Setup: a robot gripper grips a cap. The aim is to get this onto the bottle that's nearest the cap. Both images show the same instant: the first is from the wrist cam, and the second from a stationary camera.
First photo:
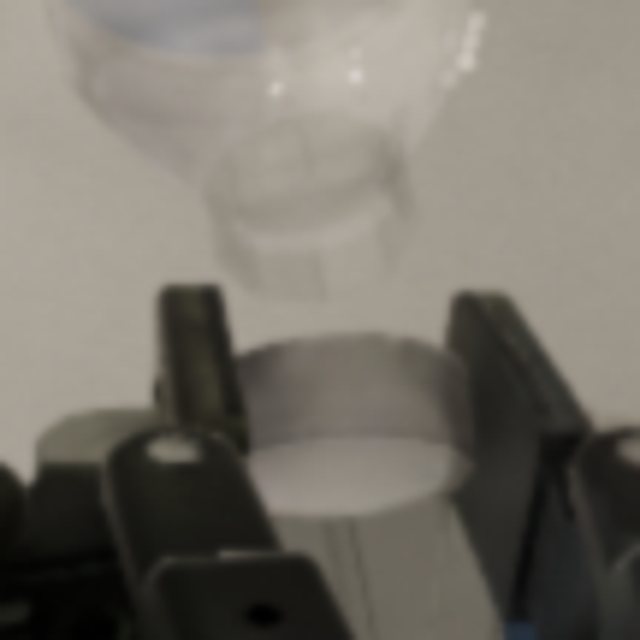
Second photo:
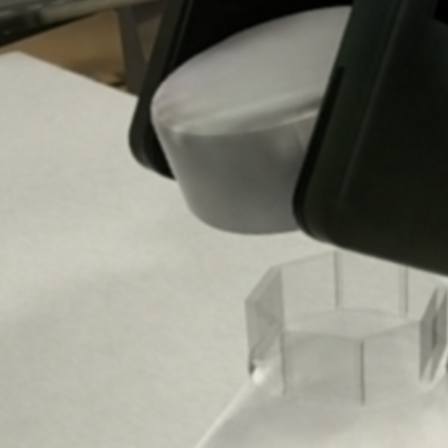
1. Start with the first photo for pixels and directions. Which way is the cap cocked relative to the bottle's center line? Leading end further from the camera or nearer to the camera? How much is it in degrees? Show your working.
If it were straight, the cap would be seen about 57° from end-on
It's seen about 69° from end-on
Its rear end leans 69 - 57 = 12° further from the camera, so its leading end points nearer to the camera
=> nearer, 12°
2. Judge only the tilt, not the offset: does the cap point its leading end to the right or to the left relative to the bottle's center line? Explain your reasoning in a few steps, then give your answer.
Leading end at (336, 379)
10 mm back along its center line: (340, 465)
If it were straight, that would be at (351, 455)
The difference has a component of 13.2 px to the left
At about 9.25 px/mm, that's 13.2 / 9.25 = 1.4 mm
Its rear end leans asin(1.4 / 10) = 8° that way, so its leading end points to the right
=> right
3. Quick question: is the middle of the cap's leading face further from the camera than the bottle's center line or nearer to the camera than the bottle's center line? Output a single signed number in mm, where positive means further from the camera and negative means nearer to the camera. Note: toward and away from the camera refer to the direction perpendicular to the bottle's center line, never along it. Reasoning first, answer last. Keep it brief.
The first photo: leading end at (336, 379), bottle at (319, 242)
The second photo: leading end at (316, 164), bottle at (347, 293)
Let g be the gap along the axis, d the offset away from the first photo's camera, and s the offset to the right in the first photo
s ≈ -1.3 mm
In the first photo it looks 15.4 mm out along the axis: 0.78 g + 0.62 d = 15.4
In the second photo it looks 14.2 mm out along the axis: 0.88 g - 0.38 d - 0.28 s = 14.2
Solving: g = 17.1 mm, d = 3.3 mm
=> 3.3
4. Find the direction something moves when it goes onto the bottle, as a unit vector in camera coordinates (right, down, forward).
[-0.06, -0.71, 0.70]
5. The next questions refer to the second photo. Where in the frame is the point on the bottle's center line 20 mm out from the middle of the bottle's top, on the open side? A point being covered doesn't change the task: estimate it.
(342, 131)
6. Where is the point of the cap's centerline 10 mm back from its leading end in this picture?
(289, 80)
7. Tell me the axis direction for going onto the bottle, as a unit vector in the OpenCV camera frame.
[0.01, 0.85, 0.53]
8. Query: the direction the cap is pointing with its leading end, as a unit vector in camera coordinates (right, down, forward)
[0.24, 0.77, 0.59]
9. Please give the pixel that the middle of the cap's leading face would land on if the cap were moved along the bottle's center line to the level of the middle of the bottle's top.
(322, 301)
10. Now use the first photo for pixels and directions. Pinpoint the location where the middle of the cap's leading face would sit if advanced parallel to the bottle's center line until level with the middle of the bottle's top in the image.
(312, 261)
